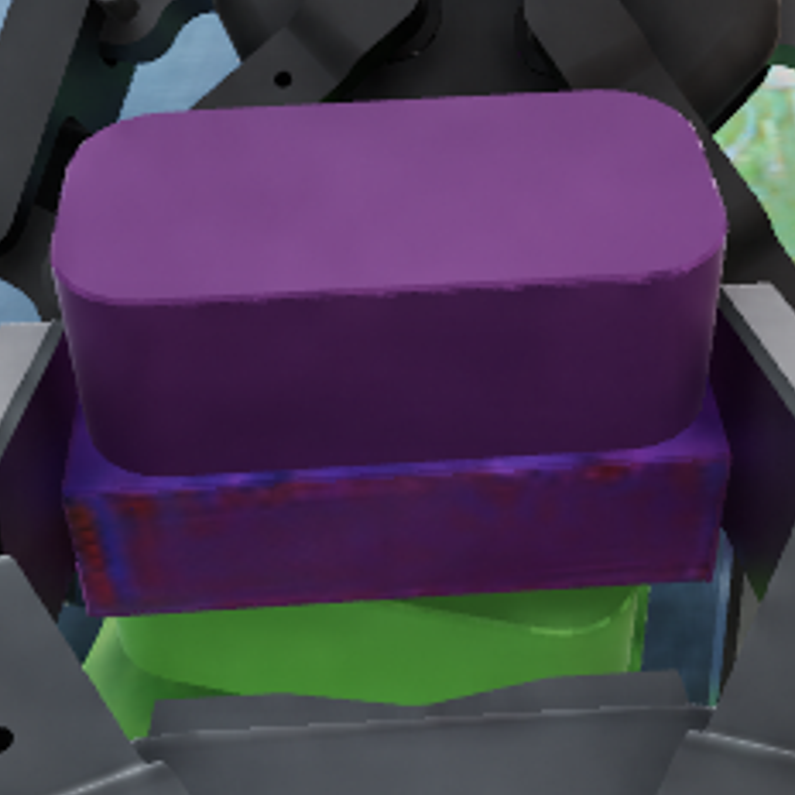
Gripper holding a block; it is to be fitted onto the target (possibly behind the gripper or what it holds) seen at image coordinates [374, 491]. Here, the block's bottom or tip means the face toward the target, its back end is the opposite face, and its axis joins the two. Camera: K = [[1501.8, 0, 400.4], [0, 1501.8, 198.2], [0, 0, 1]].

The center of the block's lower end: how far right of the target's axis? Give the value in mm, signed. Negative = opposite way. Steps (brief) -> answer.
Bottom at (396, 484), target at (374, 491)
Gap along the axis ≈ 2.8 mm
Pushed straight on, it lands at (396, 501)
Its miss has a component of 22.1 px right
Scale that way ≈ 8.97 px/mm
Offset = 22.1 / 8.97 = 2.5 mm
So: +2.5
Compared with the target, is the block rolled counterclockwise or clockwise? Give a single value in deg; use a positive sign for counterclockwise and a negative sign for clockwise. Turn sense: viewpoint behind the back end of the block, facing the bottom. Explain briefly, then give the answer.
Across its bottom, its midline runs from (103, 500) to (685, 468)
Matched to the target, that would run from (122, 440) to (690, 531)
So it's rolled about 16° counterclockwise
So: +16
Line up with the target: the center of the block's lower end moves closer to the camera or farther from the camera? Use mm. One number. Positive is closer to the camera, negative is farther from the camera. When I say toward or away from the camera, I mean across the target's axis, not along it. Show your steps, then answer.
Bottom at (396, 484), target at (374, 491)
Gap along the axis ≈ 2.8 mm
Pushed straight on, it lands at (396, 501)
Its miss has a component of 10.7 px closer to the camera
Scale that way ≈ 6.82 px/mm
Offset = 10.7 / 6.82 = 1.6 mm
So: -1.6
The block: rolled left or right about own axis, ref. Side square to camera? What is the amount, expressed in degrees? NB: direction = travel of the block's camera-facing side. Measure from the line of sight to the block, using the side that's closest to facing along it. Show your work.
Across its bottom, its midline runs from (103, 500) to (685, 468)
Square to the camera, that would run from (104, 496) to (686, 472)
So it's rolled about 1° right
So: right, 1°
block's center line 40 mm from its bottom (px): (385, 199)
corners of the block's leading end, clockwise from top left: (118, 395), (659, 367), (716, 587), (87, 622)
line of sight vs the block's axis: 41°
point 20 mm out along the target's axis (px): (369, 361)
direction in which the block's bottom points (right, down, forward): [0.02, 0.79, 0.62]
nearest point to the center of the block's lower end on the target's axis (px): (373, 474)
